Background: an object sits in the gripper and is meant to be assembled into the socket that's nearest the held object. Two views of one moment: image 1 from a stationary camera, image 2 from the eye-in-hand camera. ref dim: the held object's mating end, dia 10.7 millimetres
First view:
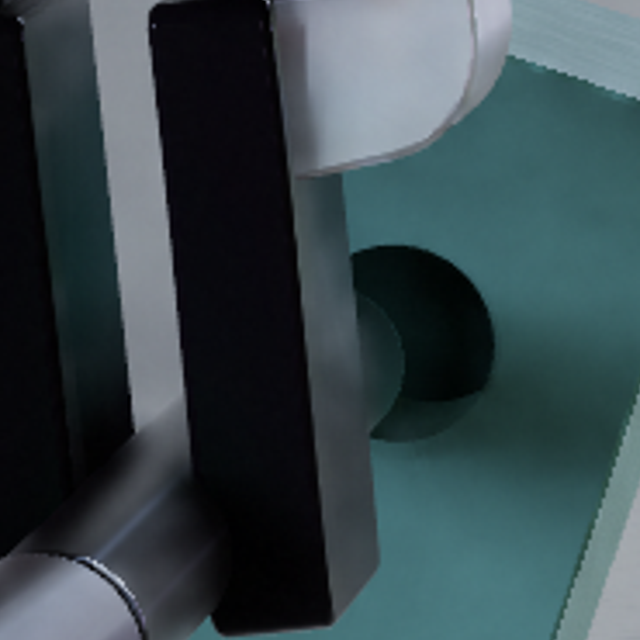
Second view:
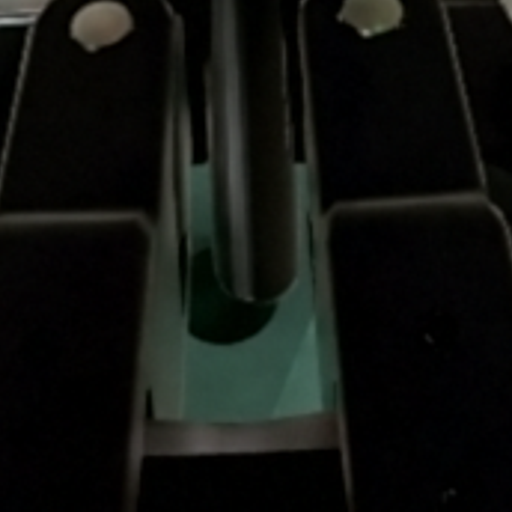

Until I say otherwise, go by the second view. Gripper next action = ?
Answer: Shift the object 4.1 mm to the left. Then guide it straight in.
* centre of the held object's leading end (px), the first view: [329, 358]
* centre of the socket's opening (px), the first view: [395, 343]
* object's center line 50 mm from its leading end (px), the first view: [206, 483]
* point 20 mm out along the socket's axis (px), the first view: [350, 391]
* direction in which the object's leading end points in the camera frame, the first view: [0.12, -0.13, 0.98]
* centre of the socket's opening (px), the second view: [225, 292]
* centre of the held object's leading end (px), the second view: [258, 272]
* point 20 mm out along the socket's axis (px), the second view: [218, 164]
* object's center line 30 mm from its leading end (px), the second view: [248, 75]
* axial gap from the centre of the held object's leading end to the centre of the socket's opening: 2.7 mm
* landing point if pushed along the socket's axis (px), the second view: [258, 289]
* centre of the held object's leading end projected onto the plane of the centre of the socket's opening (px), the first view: [335, 352]

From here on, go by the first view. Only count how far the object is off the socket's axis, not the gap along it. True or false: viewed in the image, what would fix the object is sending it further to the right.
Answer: True

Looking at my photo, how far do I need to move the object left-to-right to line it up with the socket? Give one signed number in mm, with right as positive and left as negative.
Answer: +4.1 mm
